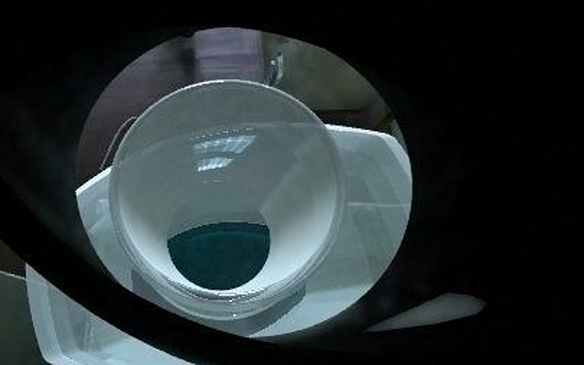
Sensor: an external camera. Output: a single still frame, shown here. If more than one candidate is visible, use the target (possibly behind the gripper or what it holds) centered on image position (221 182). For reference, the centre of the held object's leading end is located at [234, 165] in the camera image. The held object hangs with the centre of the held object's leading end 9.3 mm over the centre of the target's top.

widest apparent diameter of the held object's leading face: 353 px
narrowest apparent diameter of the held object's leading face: 322 px
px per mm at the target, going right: 7.0
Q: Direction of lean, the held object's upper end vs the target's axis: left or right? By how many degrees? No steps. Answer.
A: 4° right
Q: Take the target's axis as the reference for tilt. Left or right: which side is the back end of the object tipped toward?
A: Right
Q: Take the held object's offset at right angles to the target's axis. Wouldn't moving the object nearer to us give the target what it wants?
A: No
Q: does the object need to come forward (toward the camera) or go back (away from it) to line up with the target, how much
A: back, 1 mm
